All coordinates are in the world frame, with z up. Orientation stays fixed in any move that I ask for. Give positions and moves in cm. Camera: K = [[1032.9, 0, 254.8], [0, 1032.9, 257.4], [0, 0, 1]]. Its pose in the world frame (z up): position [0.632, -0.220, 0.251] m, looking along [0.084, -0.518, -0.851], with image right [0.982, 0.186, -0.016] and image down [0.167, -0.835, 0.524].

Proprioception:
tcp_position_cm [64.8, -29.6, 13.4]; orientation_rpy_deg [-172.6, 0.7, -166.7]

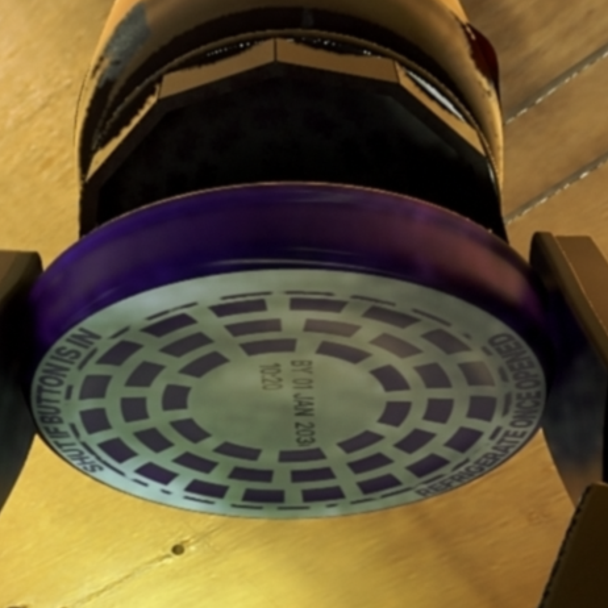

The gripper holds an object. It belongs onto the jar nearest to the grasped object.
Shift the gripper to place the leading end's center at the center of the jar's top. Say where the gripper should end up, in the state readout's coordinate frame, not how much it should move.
[64.8, -29.2, 12.0]
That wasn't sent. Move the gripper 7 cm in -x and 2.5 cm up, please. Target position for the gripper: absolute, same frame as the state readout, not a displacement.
[57.8, -29.6, 15.9]
